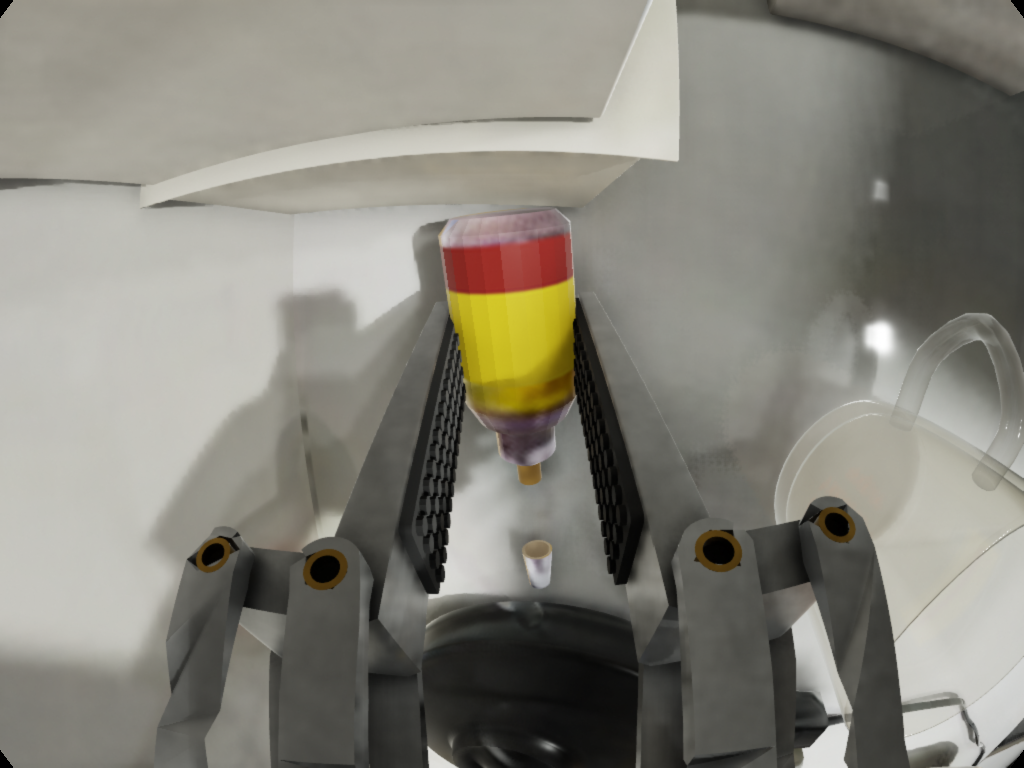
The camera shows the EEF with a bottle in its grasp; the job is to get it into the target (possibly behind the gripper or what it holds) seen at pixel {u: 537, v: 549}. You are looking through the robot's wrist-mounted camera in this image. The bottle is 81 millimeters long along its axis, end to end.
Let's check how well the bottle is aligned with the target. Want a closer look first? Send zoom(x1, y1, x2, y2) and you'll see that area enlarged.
zoom(380, 380, 630, 630)
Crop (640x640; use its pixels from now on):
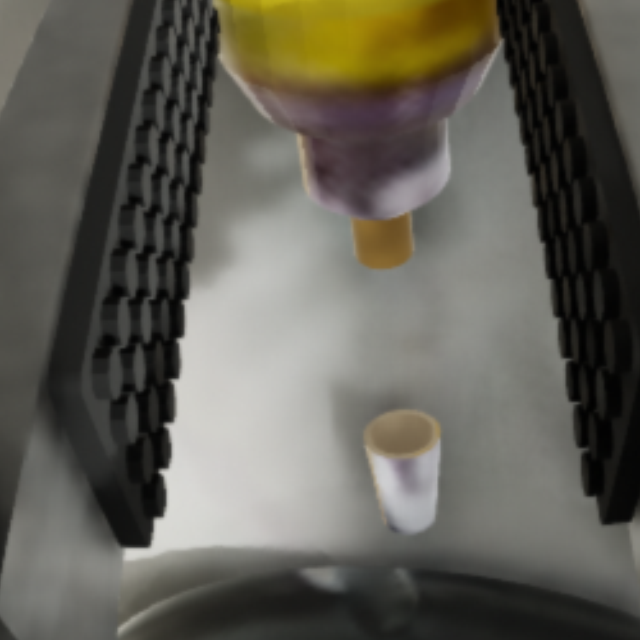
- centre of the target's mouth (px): [402, 433]
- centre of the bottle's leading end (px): [384, 250]
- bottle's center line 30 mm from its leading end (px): [362, 37]
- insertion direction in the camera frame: [0.10, 0.95, 0.31]
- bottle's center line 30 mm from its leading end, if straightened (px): [363, 23]
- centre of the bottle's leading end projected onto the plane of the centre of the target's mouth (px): [400, 433]

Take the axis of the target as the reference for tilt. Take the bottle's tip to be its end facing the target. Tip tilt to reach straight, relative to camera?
8° toward the camera.

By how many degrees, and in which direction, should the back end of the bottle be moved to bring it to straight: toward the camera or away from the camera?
8°, away from the camera
